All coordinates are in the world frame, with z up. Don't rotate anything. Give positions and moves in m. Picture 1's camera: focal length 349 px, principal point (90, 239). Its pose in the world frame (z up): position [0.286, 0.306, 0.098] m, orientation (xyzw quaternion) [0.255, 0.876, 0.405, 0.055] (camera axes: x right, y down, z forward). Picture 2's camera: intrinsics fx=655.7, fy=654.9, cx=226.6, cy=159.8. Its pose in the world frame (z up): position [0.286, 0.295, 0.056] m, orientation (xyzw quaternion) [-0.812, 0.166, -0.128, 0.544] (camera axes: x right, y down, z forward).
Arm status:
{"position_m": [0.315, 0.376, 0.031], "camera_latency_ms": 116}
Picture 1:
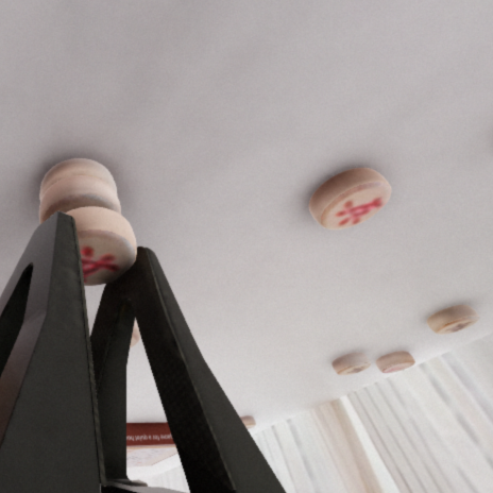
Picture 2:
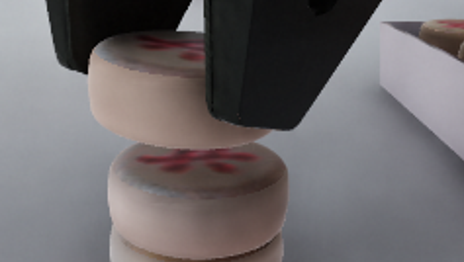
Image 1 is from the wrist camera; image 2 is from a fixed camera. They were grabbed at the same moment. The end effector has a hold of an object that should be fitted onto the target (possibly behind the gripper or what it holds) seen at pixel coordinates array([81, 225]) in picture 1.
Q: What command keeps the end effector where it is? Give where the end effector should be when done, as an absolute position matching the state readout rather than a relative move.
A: [0.315, 0.376, 0.031]

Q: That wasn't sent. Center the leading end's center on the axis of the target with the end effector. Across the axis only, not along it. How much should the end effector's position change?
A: [0.002, 0.001, 0.000]
